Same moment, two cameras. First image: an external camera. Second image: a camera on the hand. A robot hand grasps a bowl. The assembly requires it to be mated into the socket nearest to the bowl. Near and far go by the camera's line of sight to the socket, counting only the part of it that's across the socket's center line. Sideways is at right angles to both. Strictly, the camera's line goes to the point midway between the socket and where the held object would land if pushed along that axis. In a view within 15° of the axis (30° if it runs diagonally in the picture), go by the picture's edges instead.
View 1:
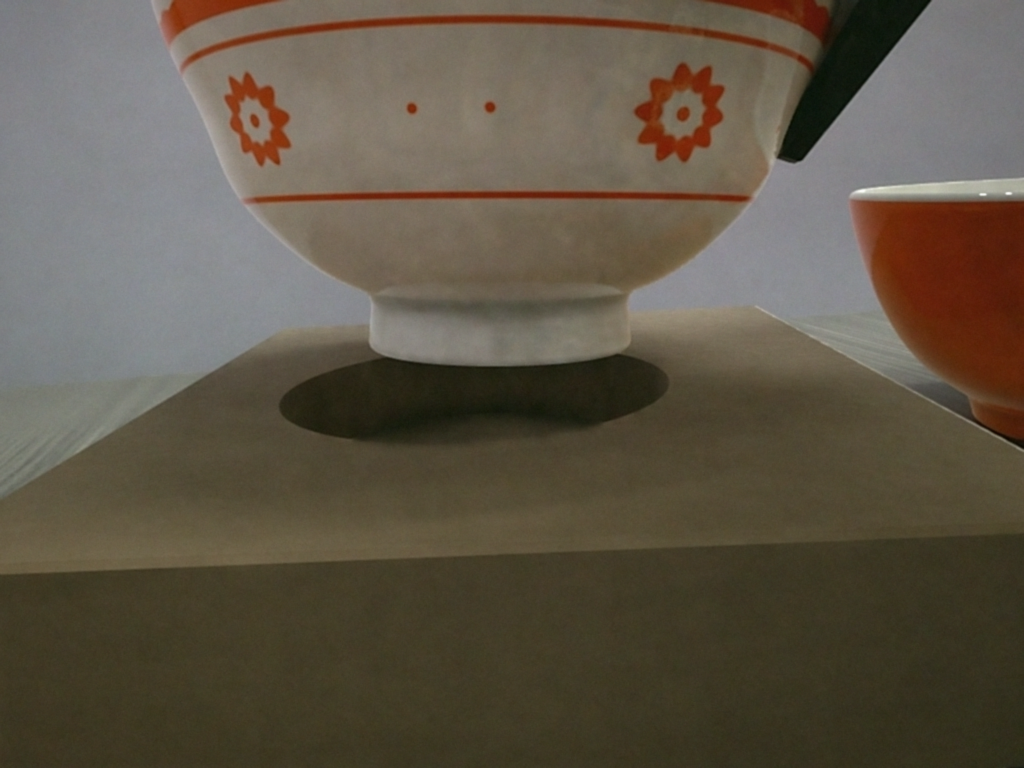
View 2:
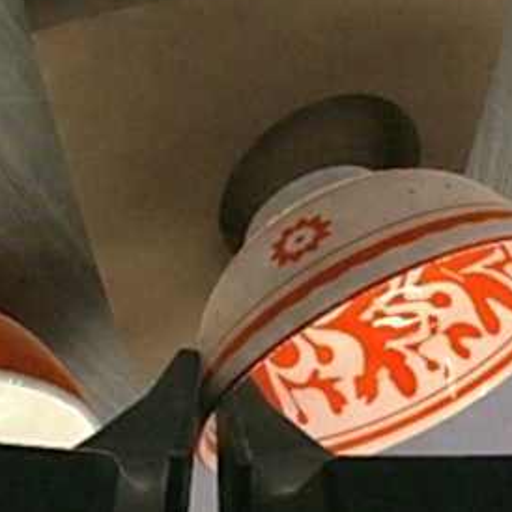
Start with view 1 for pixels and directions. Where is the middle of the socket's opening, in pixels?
[475, 383]
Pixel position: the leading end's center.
[500, 345]
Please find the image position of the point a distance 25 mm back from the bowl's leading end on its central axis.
[499, 214]
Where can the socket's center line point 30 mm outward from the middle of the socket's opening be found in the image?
[465, 221]
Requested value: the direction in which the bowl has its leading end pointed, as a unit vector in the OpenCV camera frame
[0.00, 0.98, 0.19]
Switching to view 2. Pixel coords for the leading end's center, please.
[318, 225]
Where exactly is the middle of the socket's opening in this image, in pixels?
[326, 192]
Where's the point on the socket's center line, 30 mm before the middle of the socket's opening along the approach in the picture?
[374, 258]
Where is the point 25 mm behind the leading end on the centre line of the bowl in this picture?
[352, 286]
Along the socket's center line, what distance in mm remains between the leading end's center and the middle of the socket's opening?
5.5 mm
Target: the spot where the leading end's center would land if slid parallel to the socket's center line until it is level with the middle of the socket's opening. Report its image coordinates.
[310, 214]
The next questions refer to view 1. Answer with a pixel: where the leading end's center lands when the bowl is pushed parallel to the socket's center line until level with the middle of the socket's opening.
[501, 372]
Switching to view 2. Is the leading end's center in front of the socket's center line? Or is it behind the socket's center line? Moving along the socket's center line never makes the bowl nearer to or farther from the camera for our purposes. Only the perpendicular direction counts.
Behind
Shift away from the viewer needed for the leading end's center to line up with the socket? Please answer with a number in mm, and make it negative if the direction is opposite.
-4.7
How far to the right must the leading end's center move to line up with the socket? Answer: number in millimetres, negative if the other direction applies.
8.2
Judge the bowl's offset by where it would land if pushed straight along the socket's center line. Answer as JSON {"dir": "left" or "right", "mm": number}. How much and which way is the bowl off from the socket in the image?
{"dir": "left", "mm": 8.2}
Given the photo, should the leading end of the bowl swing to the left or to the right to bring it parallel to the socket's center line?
Left
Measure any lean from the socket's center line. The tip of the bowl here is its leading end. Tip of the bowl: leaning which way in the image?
Right
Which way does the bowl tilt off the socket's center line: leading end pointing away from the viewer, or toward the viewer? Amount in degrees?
1 deg toward
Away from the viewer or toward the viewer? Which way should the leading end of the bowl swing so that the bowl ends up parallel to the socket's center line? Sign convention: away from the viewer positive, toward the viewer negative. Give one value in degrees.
1
